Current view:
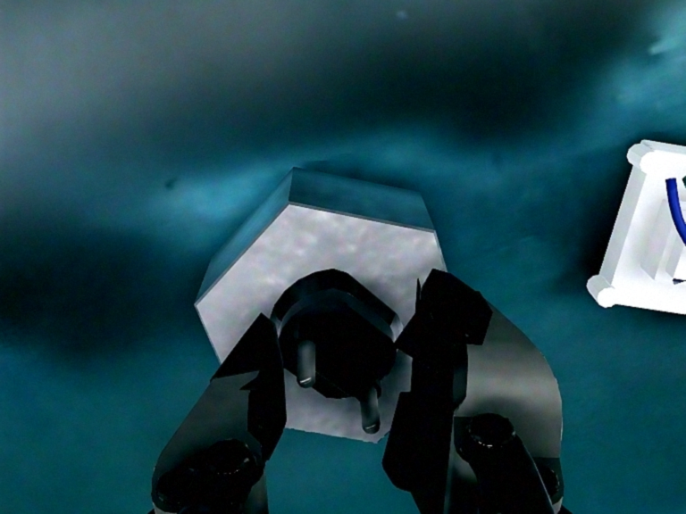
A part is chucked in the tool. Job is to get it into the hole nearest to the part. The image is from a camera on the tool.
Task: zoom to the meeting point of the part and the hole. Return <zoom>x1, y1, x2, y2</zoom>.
<zoom>200, 210, 430, 440</zoom>
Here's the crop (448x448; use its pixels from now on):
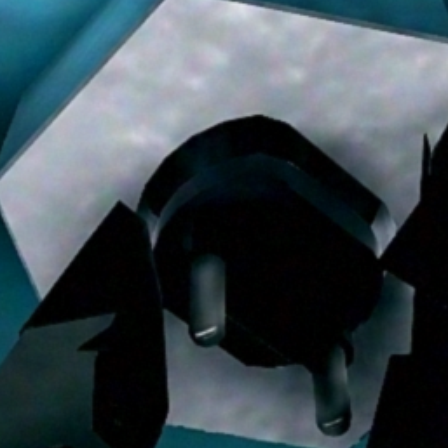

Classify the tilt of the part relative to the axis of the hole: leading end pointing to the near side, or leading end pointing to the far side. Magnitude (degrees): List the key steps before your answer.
If it were straight, the part would be seen about 27° from end-on
It's seen about 33° from end-on
Its rear end leans 33 - 27 = 6° to the far side, so its leading end points to the near side
Answer: Near side, 6°

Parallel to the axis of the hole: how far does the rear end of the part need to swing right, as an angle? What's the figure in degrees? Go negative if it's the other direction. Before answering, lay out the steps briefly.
Leading end at (266, 248)
20 mm back along its center line: (270, 342)
If it were straight, that would be at (268, 329)
The difference has a component of 1.4 px right
At about 8.72 px/mm, that's 1.4 / 8.72 = 0.2 mm
Its rear end leans asin(0.2 / 20) = 1° that way, so its leading end points left
Answer: -1

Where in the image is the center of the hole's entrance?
(264, 236)

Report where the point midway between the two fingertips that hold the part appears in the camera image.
(266, 254)

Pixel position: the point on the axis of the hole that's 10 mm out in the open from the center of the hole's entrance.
(265, 273)

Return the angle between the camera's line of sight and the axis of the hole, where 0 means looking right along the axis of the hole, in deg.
27°

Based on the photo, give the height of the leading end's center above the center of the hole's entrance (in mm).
3.3 mm

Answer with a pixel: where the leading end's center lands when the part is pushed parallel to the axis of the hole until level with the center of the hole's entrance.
(265, 236)

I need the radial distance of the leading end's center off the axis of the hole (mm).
0.2 mm
